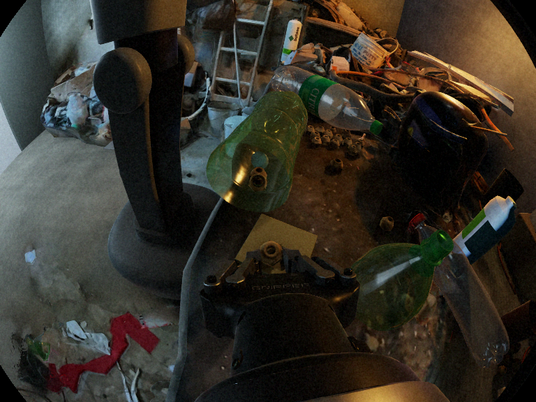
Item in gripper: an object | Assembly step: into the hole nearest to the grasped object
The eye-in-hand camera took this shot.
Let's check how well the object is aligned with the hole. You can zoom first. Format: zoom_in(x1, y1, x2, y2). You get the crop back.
zoom_in(220, 200, 320, 300)
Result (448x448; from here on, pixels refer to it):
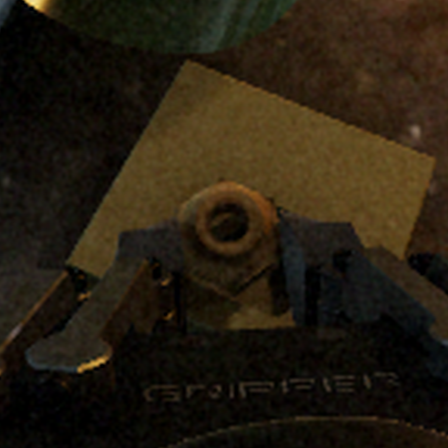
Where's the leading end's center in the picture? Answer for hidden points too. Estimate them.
[227, 244]
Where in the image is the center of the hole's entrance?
[267, 256]
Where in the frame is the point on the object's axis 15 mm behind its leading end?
[228, 226]
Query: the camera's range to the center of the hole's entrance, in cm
24.3 cm
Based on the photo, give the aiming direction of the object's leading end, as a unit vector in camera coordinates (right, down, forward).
[-0.02, 0.50, 0.86]
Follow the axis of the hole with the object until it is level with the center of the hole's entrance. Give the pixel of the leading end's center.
[225, 251]
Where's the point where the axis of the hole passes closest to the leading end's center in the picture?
[269, 250]
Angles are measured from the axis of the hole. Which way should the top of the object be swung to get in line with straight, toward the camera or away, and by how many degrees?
Away from the camera, 13°
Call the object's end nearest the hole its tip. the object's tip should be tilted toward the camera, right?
yes
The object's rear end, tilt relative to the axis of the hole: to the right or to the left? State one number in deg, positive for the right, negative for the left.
-2
